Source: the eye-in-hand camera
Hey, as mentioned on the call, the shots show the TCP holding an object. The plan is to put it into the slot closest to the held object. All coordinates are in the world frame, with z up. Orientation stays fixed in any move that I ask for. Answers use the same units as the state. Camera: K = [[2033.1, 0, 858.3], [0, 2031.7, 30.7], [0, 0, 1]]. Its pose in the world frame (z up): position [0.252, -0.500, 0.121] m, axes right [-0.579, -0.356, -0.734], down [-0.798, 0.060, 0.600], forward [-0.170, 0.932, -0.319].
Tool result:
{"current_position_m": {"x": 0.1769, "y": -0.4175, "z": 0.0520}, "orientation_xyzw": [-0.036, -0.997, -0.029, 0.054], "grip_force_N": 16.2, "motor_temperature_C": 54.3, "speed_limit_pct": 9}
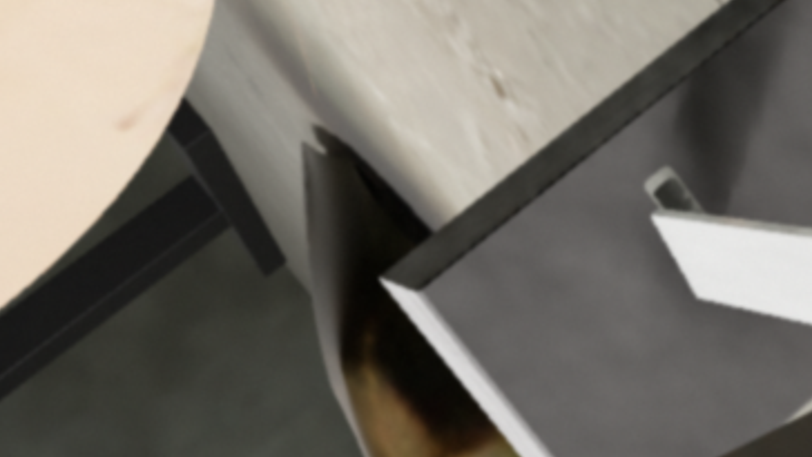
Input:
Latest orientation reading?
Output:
[-0.036, -0.997, -0.029, 0.054]
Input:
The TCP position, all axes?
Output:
{"x": 0.1769, "y": -0.4175, "z": 0.0520}
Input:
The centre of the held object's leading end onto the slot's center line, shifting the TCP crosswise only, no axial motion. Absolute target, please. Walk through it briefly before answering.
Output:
Now at {"x": 0.1769, "y": -0.4175, "z": 0.0520}
Move by {"x": 0.0004, "y": 0.0000, "z": -0.0050}
x: 0.1769 + 0.0004 = 0.1773
y: -0.4175 + 0.0000 = -0.4175
z: 0.0520 - 0.0050 = 0.0470
=> {"x": 0.1773, "y": -0.4175, "z": 0.0470}
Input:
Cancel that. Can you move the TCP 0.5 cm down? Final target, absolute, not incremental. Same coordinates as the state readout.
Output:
{"x": 0.1769, "y": -0.4175, "z": 0.0470}
